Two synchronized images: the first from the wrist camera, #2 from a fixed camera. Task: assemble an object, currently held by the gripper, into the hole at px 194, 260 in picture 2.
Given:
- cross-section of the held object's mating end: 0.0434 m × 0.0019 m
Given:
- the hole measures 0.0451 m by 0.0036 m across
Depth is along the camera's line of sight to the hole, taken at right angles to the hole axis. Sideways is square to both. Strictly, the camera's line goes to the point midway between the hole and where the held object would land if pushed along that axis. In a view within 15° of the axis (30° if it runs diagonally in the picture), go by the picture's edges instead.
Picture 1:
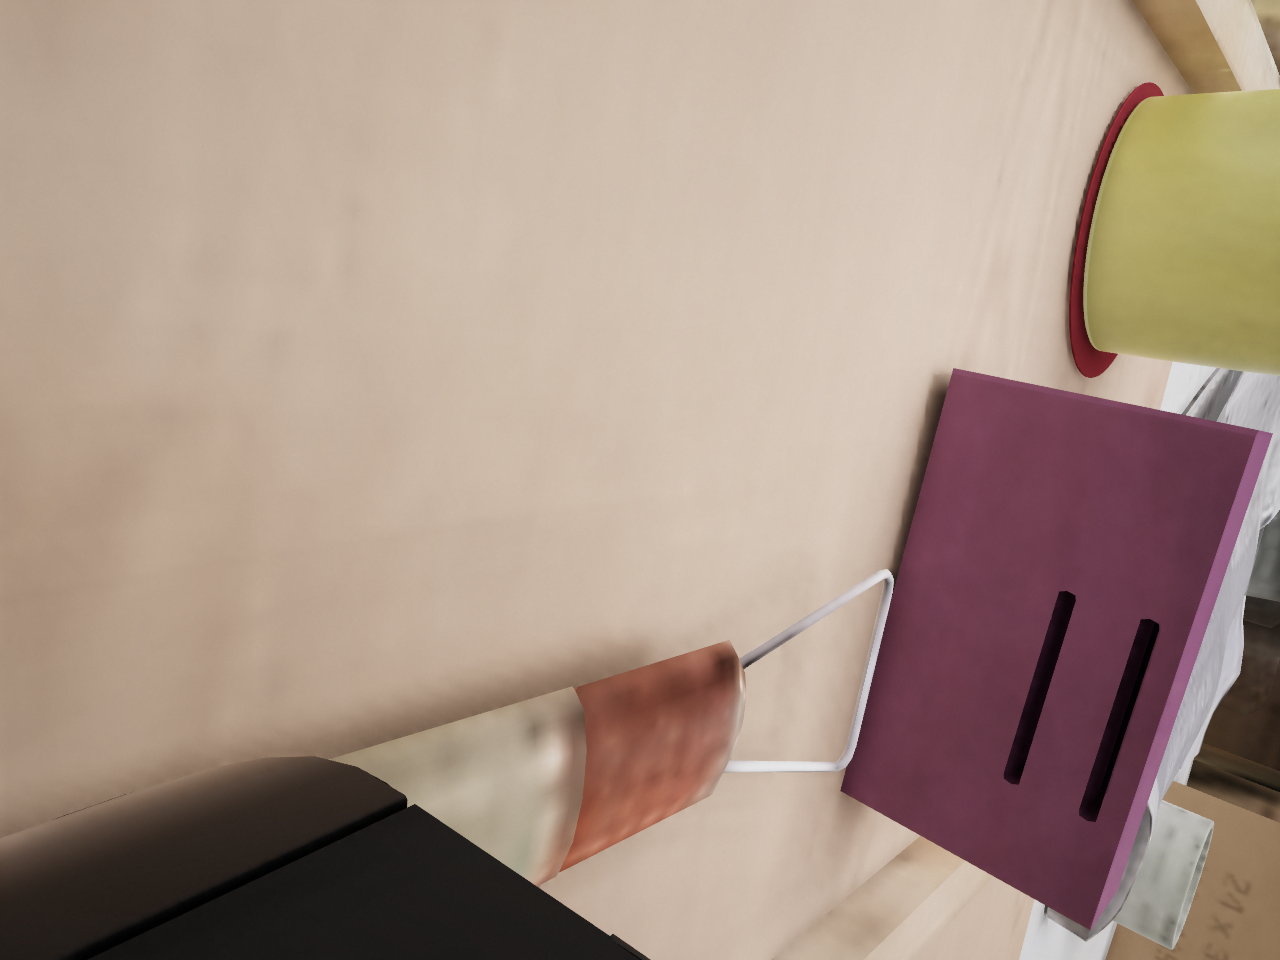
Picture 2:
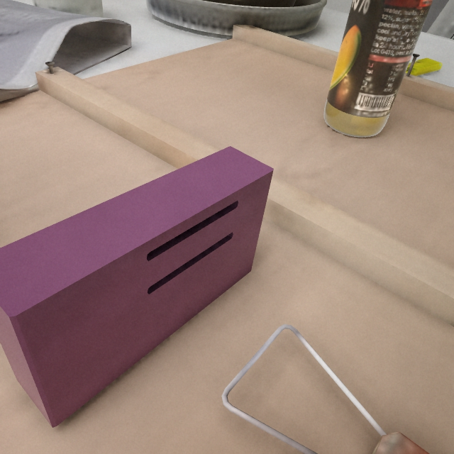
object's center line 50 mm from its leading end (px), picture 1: (722, 732)

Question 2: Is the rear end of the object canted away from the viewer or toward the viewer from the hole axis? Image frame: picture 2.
away

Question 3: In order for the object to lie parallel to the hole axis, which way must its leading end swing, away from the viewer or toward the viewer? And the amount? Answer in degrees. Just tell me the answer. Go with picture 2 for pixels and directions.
away, 3 degrees
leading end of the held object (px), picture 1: (871, 667)
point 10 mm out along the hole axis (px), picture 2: (213, 275)
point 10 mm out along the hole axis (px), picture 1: (1023, 698)
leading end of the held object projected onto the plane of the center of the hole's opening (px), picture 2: (188, 302)
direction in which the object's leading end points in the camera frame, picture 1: [0.67, -0.05, 0.74]

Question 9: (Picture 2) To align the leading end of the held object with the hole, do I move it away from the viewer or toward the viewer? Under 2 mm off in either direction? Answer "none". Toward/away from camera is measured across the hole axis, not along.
toward

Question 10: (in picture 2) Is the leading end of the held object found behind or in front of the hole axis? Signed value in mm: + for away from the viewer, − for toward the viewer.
+18.6
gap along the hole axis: 34.5 mm
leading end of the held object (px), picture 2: (253, 355)
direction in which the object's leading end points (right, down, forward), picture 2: [-0.77, -0.48, 0.41]
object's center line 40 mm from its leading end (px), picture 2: (350, 430)
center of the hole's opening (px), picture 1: (1038, 689)
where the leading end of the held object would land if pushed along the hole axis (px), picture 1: (938, 641)
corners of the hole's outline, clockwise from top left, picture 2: (147, 288), (233, 231), (232, 238), (147, 295)

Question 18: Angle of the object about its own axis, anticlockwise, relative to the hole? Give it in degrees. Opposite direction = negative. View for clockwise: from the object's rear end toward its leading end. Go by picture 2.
+1

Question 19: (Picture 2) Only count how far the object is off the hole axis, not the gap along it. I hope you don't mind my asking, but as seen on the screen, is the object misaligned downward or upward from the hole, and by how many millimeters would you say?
Downward, 14.2 mm

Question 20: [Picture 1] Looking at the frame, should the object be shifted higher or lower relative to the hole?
Lower
